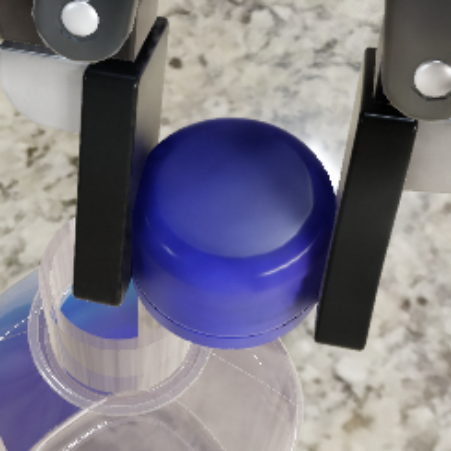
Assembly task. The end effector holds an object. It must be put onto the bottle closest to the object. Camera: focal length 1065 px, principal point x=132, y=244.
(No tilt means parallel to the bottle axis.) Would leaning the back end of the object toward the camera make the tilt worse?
No
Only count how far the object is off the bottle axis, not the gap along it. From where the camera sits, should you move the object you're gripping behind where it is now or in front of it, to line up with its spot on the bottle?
In front
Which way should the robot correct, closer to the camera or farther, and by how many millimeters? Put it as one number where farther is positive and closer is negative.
-1.4 mm
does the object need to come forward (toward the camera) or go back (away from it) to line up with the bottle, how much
forward, 1.4 mm
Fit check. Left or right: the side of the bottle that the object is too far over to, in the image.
Right
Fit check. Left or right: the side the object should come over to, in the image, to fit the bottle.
Left
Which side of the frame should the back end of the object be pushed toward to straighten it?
Right
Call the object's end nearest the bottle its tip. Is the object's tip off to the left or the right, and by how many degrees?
The right, 2°
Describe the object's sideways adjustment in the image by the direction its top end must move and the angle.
Right, 2°
